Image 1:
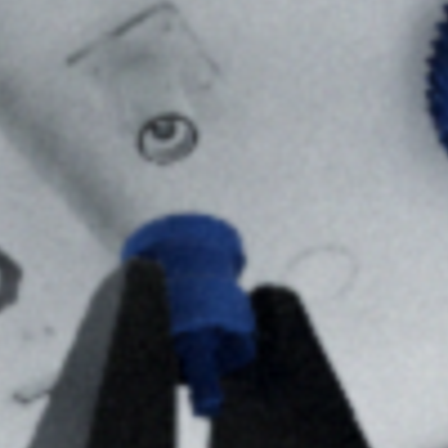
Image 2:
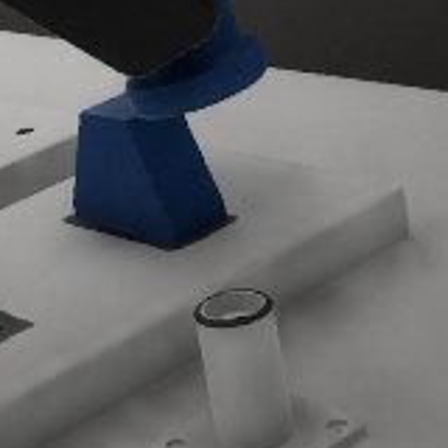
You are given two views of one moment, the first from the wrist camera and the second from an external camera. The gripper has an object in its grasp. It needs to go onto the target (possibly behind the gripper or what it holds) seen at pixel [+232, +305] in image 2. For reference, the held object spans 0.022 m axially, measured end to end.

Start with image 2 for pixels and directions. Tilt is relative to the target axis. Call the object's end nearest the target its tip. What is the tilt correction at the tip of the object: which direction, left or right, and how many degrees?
Left, 10°
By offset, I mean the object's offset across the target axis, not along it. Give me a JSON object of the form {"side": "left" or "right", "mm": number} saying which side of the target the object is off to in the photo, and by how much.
{"side": "right", "mm": 0.7}
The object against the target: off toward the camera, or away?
away
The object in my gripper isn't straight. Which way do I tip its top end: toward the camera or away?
Toward the camera.
